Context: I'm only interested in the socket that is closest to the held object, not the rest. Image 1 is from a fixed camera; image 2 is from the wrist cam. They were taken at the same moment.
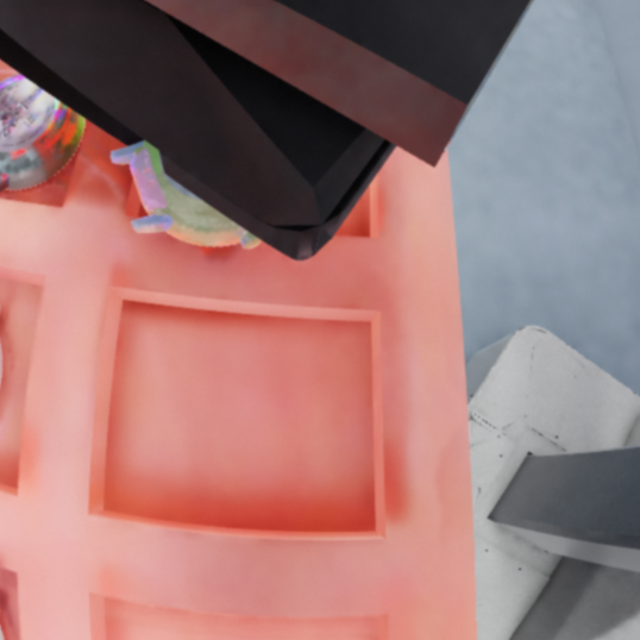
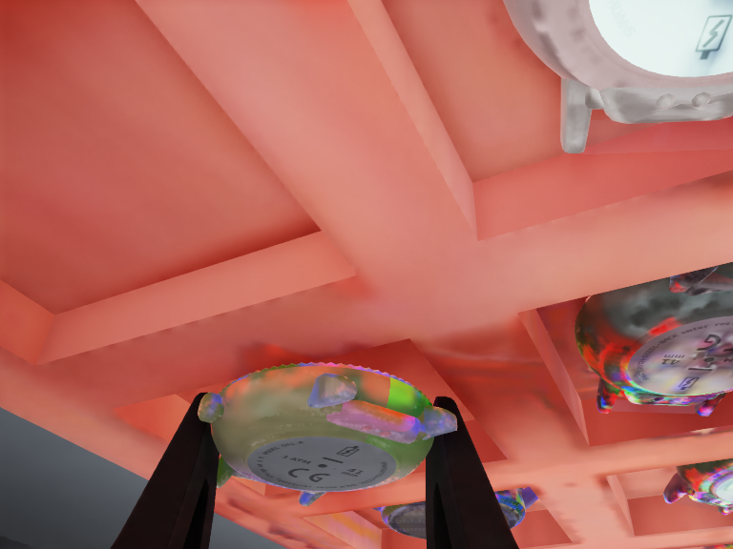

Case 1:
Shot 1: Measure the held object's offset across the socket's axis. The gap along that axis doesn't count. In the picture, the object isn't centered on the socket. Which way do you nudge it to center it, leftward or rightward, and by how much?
Rightward, 12.6 mm
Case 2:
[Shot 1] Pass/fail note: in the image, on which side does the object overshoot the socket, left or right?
Left
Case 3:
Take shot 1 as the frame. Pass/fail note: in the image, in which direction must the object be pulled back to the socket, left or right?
Right
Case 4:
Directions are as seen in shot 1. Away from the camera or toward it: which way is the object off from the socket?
toward
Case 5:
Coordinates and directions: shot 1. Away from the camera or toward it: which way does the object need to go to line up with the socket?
away
